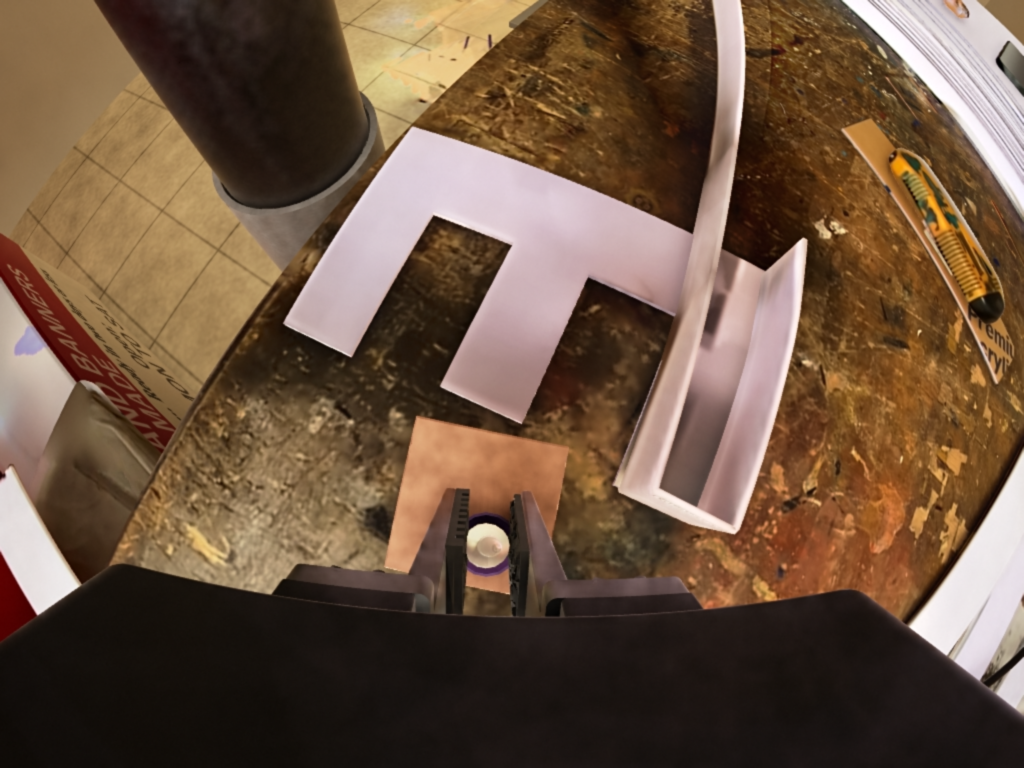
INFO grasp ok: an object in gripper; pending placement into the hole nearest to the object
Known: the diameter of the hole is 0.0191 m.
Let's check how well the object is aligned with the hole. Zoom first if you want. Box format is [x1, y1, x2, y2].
[430, 470, 530, 570]
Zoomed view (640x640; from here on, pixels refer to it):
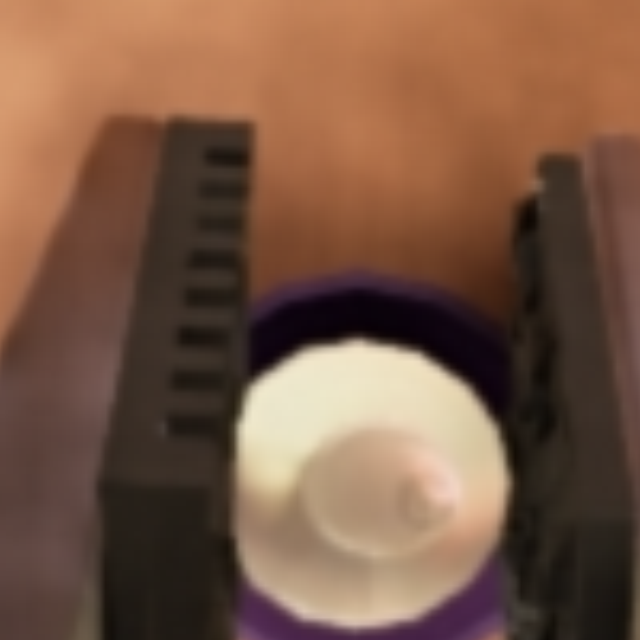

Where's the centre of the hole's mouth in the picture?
x=360, y=478

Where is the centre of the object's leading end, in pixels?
x=357, y=484

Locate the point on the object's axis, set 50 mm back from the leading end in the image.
x=390, y=493

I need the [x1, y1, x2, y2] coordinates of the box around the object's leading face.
[211, 340, 503, 628]

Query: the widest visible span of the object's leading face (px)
293 px

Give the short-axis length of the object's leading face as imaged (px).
281 px

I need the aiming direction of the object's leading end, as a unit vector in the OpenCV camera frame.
[-0.07, 0.31, 0.95]

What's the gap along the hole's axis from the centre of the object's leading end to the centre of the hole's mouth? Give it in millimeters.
Can't tell exactly when looking along the axis: about 0 to 8 mm. A look from the side would settle it.

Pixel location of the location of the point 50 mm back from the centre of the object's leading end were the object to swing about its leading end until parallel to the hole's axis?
x=348, y=628

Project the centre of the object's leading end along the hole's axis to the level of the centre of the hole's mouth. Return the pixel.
x=358, y=478

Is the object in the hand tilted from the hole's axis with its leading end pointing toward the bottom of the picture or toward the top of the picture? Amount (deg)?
Down, 5°

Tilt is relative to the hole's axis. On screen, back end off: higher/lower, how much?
Higher, 5°

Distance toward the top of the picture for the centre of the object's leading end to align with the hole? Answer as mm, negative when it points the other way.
0.0

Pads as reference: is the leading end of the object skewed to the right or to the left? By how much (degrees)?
Left, 1°
